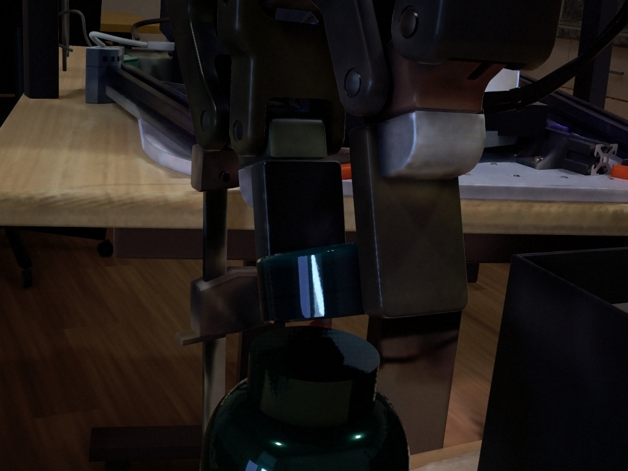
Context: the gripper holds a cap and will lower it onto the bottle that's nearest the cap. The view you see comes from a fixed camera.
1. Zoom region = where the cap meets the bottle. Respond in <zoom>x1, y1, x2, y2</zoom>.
<zoom>190, 161, 500, 471</zoom>
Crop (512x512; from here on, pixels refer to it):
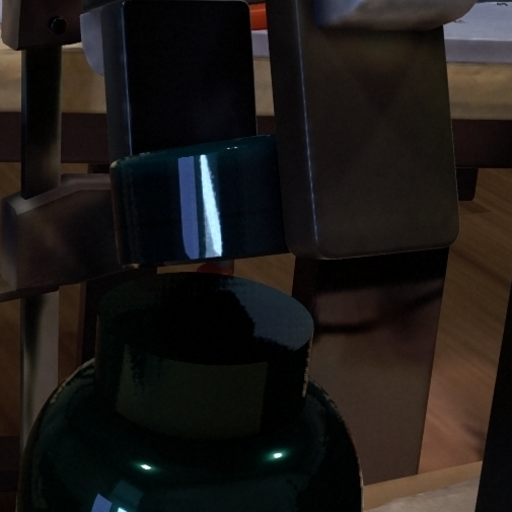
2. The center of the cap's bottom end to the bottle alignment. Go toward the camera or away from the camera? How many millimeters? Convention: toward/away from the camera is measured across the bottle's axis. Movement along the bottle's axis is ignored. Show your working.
Bottom at (269, 249), bottle at (206, 315)
Gap along the axis ≈ 14.1 mm
Pushed straight on, it lands at (259, 346)
Its miss has a component of 25.9 px toward the camera
Scale that way ≈ 3.15 px/mm
Offset = 25.9 / 3.15 = 8.2 mm
Final answer: away, 8.2 mm
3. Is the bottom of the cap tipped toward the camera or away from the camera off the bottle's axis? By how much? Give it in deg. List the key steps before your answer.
If it were straight, the cap would be seen about 68° from end-on
It's seen about 88° from end-on
Its top leans 88 - 68 = 20° away from the camera, so its bottom points toward the camera
Final answer: toward, 20 degrees
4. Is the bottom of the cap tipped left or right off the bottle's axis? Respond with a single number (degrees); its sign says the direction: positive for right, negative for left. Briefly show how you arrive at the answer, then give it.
Bottom at (269, 249)
10 mm back along its center line: (259, 174)
If it were straight, that would be at (276, 178)
The difference has a component of 16.3 px left
At about 7.65 px/mm, that's 16.3 / 7.65 = 2.1 mm
Its top leans asin(2.1 / 10) = 12° that way, so its bottom points right
Final answer: 12
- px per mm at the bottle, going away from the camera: 3.0
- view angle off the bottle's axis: 65 degrees
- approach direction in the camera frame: [-0.08, 0.95, 0.29]
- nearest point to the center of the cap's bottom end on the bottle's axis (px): (214, 221)
